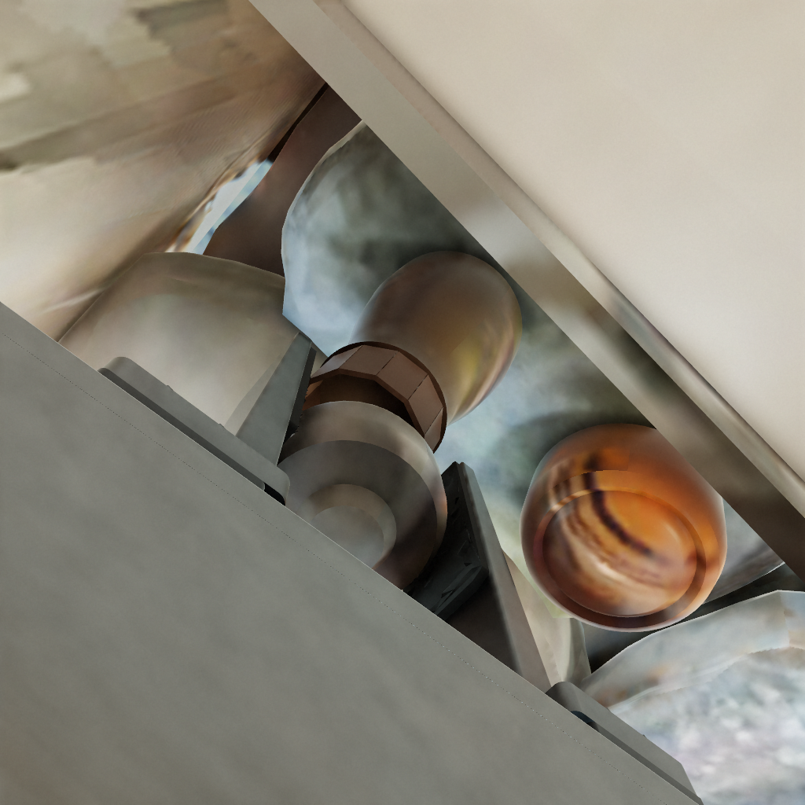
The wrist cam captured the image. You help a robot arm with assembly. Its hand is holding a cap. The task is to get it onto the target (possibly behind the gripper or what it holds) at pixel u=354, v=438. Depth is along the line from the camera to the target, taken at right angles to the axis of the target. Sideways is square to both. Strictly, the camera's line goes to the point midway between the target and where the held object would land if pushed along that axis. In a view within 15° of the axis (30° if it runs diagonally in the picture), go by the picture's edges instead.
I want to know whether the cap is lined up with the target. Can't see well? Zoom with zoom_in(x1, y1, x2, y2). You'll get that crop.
zoom_in(190, 310, 540, 660)
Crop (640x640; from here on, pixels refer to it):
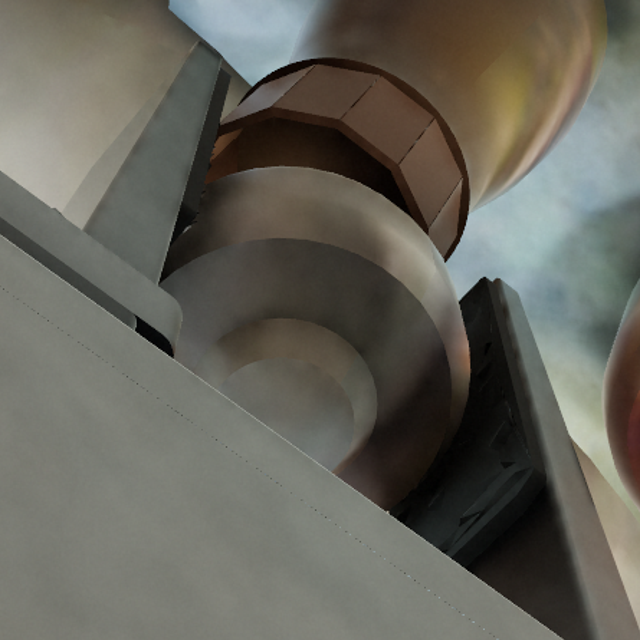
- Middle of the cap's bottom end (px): (285, 322)
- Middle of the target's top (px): (300, 234)
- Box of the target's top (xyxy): [179, 109, 427, 350]
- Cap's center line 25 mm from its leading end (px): (280, 419)
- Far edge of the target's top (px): (234, 318)
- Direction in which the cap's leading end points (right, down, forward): [-0.05, -0.31, 0.95]
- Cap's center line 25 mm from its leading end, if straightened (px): (200, 434)
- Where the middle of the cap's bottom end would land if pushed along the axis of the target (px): (340, 250)
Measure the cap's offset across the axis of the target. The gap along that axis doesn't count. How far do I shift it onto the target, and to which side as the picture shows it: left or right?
5.6 mm to the left
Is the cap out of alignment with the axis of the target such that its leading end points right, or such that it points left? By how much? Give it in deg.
Left, 13°
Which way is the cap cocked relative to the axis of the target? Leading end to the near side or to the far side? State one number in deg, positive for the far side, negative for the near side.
17
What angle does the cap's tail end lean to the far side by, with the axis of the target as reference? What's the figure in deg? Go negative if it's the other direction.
-17
